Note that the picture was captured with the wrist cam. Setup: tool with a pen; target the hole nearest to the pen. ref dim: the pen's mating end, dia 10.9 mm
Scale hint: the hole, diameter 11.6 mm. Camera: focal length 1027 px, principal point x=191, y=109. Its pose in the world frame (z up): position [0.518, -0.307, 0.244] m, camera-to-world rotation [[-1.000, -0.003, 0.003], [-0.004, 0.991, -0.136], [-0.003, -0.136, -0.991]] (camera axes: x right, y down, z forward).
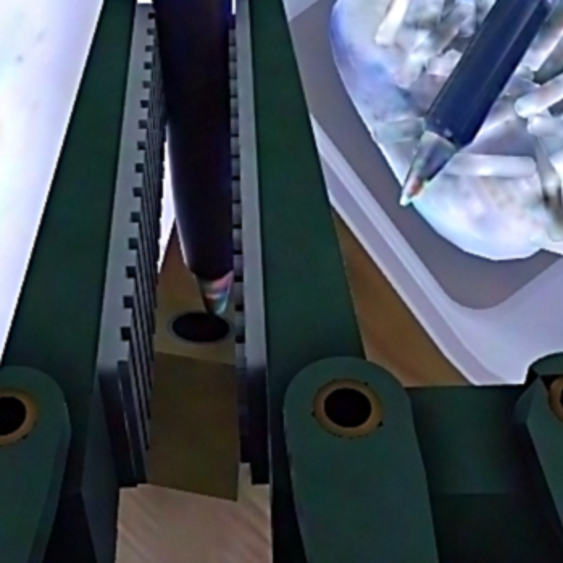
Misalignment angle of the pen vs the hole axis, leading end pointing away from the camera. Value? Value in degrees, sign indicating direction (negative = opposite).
26
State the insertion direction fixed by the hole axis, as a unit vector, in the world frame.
[0.04, 0.90, -0.43]
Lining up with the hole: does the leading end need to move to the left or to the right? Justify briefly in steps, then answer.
Leading end at x=215, y=313, hole at x=200, y=327
Gap along the axis ≈ 1.4 mm
Pushed straight in, it lands at x=215, y=320
Its miss has a component of 14.4 px to the right
Scale that way ≈ 5.02 px/mm
Offset = 14.4 / 5.02 = 2.9 mm
So: Left
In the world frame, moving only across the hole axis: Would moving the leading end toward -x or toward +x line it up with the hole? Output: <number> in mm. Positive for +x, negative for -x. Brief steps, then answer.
Move to the right ≈ -2.9 mm, along [-1.00, 0.05, 0.02]
Move further from the camera ≈ -3.1 mm, along [-0.04, -0.43, -0.90]
x: -2.9 × -1.0 + -3.1 × -0.04 = 3.0 mm
So: 3.0
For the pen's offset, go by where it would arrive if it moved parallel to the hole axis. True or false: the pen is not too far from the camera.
False
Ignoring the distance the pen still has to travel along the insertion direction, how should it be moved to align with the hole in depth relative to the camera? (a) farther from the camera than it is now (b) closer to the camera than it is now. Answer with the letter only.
b
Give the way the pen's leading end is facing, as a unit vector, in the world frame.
[-0.06, 0.62, -0.78]
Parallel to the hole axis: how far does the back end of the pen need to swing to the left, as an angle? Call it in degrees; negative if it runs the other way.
-5
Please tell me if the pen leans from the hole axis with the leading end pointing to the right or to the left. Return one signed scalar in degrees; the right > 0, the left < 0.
5
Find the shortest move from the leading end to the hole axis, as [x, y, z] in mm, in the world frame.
[3.0, 1.2, 2.7]
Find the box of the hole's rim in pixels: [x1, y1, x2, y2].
[172, 312, 229, 342]
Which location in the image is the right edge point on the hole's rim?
x=230, y=328
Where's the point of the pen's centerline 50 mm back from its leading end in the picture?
x=202, y=138
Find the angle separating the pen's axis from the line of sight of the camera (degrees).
35°
